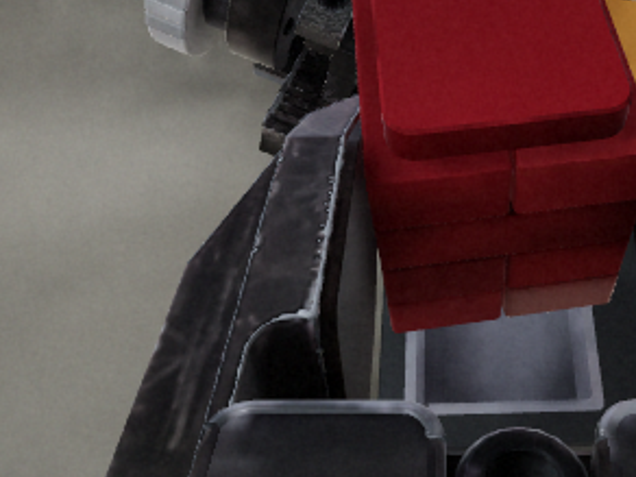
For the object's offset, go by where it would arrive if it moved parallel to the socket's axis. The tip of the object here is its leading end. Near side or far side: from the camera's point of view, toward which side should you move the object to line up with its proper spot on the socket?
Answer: Far side
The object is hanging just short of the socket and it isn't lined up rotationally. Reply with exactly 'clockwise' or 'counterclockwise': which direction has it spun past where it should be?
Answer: counterclockwise
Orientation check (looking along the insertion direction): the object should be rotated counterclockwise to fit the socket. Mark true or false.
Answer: False
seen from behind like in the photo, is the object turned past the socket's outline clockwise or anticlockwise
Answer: anticlockwise
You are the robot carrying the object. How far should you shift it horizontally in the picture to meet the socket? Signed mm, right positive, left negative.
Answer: +2.7 mm
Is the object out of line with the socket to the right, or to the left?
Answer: left
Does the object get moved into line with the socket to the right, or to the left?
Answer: right
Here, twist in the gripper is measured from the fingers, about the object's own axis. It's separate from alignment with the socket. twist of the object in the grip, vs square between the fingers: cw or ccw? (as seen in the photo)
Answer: ccw
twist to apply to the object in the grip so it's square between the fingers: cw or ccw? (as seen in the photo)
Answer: cw
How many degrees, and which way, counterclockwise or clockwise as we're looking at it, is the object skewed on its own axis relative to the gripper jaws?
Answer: 8.1 degrees counterclockwise
